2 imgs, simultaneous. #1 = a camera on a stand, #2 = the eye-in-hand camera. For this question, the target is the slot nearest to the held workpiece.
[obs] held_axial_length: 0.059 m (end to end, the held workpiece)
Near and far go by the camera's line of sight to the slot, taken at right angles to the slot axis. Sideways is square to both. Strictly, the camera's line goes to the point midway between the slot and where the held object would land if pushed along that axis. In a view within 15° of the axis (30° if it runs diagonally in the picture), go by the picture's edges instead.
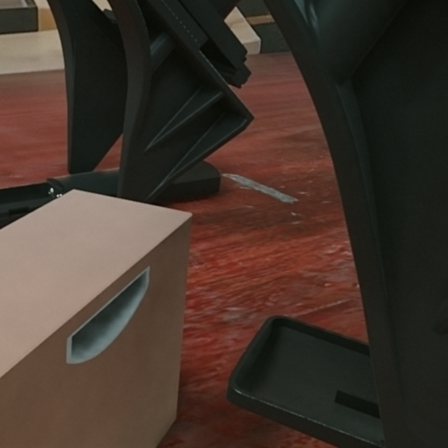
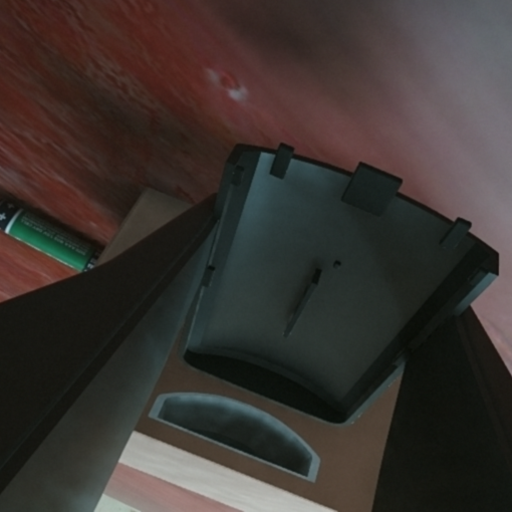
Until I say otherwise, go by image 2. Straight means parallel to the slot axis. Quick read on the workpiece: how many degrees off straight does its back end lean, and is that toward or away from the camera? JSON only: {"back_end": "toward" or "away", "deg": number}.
{"back_end": "away", "deg": 5}
